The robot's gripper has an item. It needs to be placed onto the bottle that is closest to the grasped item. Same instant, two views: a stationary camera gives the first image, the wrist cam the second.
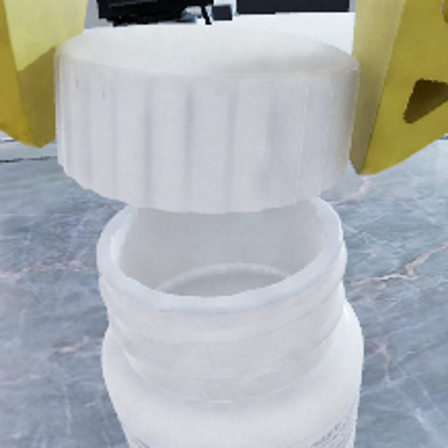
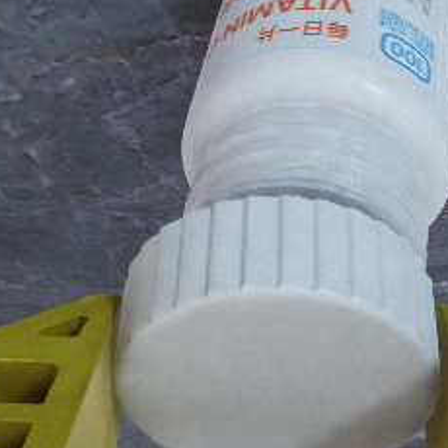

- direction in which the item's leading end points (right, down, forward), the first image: [-0.10, 0.90, 0.41]
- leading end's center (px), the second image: [277, 302]
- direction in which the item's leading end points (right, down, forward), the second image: [0.05, -0.69, 0.73]

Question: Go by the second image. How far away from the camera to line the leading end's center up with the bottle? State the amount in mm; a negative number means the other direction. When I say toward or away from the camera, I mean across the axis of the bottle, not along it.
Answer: 5
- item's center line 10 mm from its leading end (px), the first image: [206, 77]
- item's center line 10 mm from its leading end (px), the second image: [276, 363]
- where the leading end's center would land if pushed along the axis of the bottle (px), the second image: [288, 243]
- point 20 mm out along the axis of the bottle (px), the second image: [278, 384]
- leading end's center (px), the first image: [203, 145]
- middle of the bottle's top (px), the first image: [217, 229]

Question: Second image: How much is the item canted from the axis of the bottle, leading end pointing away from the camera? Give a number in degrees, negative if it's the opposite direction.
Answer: 1.8

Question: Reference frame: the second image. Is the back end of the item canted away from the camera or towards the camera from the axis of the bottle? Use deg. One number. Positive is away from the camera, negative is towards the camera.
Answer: -1.8
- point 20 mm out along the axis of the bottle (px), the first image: [204, 93]

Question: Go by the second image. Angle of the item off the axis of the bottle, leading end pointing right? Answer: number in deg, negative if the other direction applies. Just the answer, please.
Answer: -7.2

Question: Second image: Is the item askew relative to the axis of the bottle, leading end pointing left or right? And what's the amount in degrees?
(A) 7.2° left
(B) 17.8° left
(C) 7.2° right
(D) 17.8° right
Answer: A
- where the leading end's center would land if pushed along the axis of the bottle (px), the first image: [209, 210]
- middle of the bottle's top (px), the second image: [297, 269]
